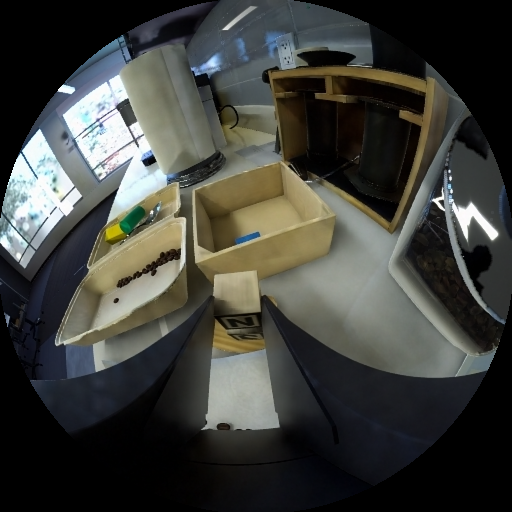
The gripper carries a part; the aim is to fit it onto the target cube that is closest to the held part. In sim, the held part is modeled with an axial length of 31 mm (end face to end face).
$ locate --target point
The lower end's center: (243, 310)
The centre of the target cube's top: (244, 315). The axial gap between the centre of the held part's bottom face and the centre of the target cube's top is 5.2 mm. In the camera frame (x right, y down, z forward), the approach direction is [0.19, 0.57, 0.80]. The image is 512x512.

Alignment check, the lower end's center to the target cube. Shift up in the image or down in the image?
Down

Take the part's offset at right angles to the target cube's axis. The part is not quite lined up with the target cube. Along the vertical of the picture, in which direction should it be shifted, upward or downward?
Downward

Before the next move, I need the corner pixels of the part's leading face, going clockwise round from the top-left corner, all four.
(225, 295), (261, 291), (264, 326), (225, 330)

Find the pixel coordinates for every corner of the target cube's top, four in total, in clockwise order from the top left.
(227, 300), (261, 297), (263, 332), (225, 334)

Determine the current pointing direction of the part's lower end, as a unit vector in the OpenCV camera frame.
[0.09, 0.63, 0.77]

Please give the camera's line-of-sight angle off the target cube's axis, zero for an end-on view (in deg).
22 degrees

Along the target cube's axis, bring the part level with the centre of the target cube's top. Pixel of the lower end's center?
(245, 312)

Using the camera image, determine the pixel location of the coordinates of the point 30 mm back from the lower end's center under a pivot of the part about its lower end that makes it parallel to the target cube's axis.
(231, 295)

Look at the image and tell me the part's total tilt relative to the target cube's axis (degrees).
6 degrees
